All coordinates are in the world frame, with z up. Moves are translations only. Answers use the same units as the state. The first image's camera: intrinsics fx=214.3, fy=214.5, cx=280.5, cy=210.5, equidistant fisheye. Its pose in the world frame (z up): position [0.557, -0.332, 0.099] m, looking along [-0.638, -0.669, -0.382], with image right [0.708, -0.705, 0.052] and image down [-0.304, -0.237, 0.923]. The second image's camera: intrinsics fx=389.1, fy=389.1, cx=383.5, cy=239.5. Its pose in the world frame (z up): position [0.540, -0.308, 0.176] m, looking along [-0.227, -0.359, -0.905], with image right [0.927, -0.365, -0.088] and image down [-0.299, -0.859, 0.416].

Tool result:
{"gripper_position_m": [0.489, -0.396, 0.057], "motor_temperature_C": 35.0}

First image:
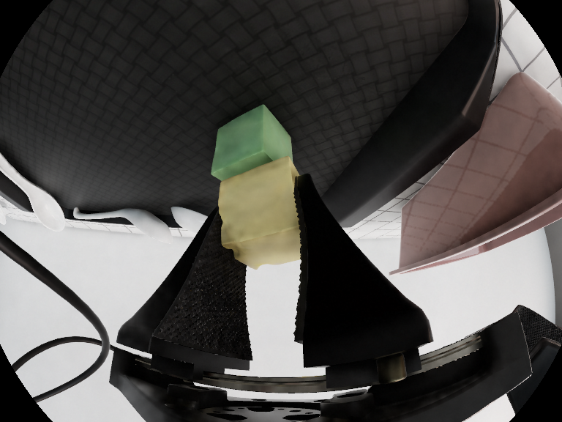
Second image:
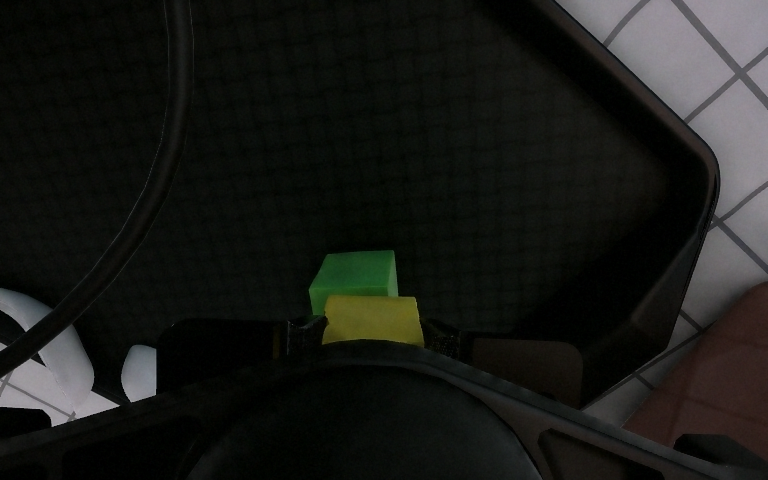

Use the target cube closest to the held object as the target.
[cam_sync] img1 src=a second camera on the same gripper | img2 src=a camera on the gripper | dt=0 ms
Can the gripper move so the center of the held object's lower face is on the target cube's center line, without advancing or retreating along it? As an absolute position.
[0.479, -0.395, 0.057]
